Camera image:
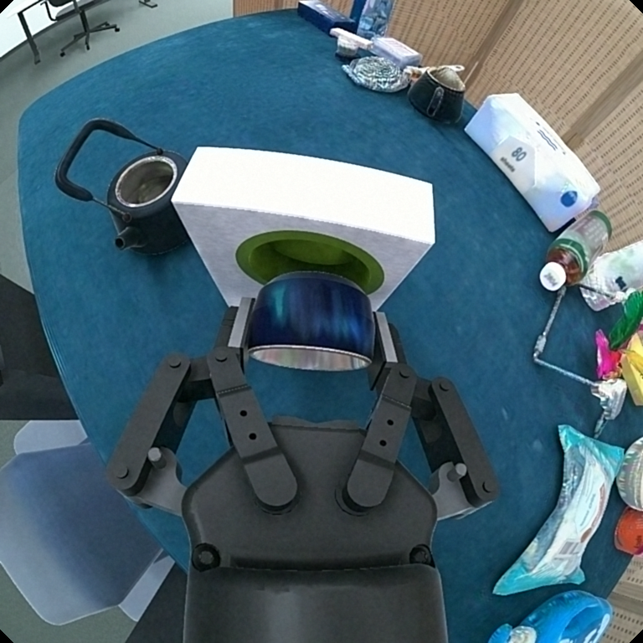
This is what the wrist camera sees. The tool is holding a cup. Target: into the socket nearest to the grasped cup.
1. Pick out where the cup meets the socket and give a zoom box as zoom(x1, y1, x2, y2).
zoom(220, 200, 450, 430)
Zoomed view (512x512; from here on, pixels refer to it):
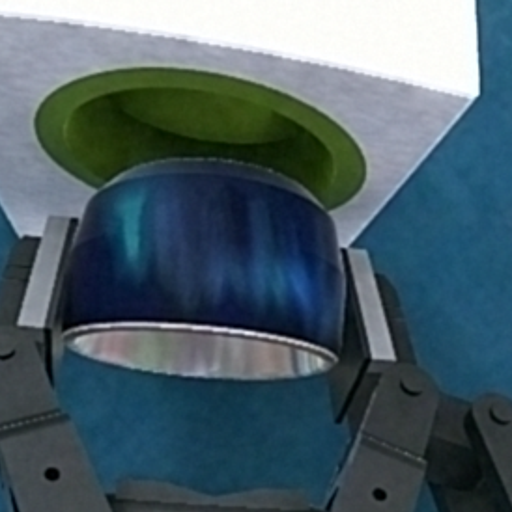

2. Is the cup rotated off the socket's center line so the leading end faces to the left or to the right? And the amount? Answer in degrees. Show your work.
Leading end at [212, 203]
30 mm back along its center line: [201, 328]
If it were straight, that would be at [191, 327]
The difference has a component of 9.2 px to the right
At about 4.51 px/mm, that's 9.2 / 4.51 = 2.0 mm
Its back end leans asin(2.0 / 30) = 4° that way, so its leading end points to the left
Final answer: 4° left

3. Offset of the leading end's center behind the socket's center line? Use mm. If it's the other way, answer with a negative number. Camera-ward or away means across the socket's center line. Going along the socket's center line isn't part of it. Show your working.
Leading end at [212, 203], socket at [197, 160]
Gap along the axis ≈ 8.8 mm
Pushed straight in, it lands at [217, 169]
Its miss has a component of 5.4 px away from the viewer
Scale that way ≈ 1.76 px/mm
Offset = 5.4 / 1.76 = 3.1 mm
Final answer: 3.1

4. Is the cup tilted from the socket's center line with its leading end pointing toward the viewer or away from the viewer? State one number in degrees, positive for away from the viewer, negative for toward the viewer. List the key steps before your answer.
If it were straight, the cup would be seen about 68° from end-on
It's seen about 68° from end-on
Its back end leans 68 - 68 = 0°
Final answer: 0

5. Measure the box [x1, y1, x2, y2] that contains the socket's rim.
[63, 87, 335, 213]

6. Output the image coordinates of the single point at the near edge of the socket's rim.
[207, 91]

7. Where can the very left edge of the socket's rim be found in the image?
[64, 139]

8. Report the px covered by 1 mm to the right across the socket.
4.3

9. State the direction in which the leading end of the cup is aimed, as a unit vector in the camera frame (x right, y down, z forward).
[0.08, -0.95, 0.29]

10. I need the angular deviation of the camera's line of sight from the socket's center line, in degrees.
65

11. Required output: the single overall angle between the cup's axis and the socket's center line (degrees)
4
